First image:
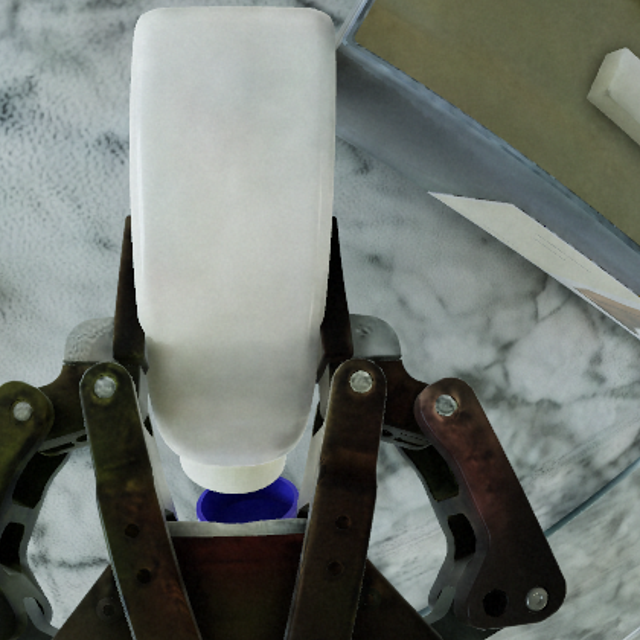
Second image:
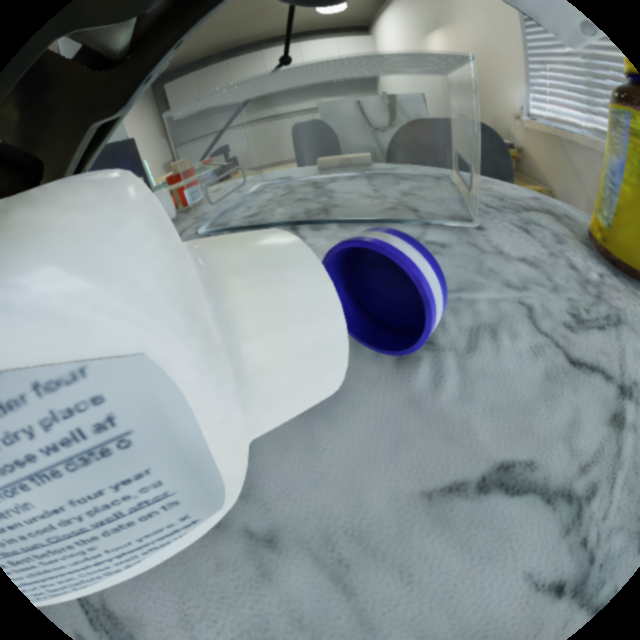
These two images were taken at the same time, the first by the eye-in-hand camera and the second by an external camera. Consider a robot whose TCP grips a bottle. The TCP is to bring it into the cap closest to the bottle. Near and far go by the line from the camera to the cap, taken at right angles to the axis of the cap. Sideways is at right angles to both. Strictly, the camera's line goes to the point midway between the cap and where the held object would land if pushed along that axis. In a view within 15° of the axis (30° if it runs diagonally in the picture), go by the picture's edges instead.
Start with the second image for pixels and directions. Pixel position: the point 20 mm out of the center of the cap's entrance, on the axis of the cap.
[328, 342]

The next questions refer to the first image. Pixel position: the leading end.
[232, 456]

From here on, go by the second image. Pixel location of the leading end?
[286, 316]

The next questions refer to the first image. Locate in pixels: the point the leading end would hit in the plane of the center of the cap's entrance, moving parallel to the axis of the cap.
[248, 527]

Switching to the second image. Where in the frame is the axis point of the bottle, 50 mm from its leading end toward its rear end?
[39, 411]

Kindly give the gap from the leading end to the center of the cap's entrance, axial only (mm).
31 mm

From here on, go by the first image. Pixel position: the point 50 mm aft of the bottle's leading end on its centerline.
[231, 325]

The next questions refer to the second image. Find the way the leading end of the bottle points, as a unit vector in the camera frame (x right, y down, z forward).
[0.77, -0.31, 0.56]

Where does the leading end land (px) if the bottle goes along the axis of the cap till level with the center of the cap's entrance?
[370, 253]

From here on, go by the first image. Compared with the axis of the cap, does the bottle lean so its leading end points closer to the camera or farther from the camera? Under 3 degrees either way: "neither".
farther

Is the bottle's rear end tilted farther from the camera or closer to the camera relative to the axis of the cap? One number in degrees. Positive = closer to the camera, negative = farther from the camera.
13

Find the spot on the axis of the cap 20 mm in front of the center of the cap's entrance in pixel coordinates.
[238, 458]

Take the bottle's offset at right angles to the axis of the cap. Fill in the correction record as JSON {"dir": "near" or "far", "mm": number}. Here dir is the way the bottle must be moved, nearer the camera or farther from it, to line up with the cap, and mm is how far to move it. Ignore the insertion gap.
{"dir": "far", "mm": 16}

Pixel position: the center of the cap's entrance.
[247, 501]

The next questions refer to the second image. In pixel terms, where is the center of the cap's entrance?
[371, 302]
